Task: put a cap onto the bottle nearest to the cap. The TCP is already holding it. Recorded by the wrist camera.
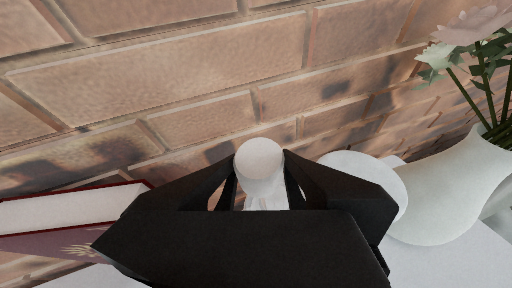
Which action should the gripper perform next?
Tilt the cap's back end 2 degrees to the left and 7 degrees further from the camera, pivoting on its bottom. Shift the cap 11.1 mm to the right. Then push it straight on.
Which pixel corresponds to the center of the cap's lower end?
(260, 175)
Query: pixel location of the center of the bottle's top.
(274, 185)
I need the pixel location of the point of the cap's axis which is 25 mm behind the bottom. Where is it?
(258, 159)
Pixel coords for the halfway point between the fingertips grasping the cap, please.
(259, 158)
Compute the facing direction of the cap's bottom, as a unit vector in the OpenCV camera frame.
[0.08, 0.60, 0.79]
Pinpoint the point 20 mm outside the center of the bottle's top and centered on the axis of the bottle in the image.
(273, 174)
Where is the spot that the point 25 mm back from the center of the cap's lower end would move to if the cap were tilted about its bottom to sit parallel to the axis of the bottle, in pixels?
(256, 156)
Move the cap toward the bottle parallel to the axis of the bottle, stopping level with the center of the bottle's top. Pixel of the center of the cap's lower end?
(262, 186)
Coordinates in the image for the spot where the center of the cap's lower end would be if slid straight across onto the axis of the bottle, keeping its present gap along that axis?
(273, 174)
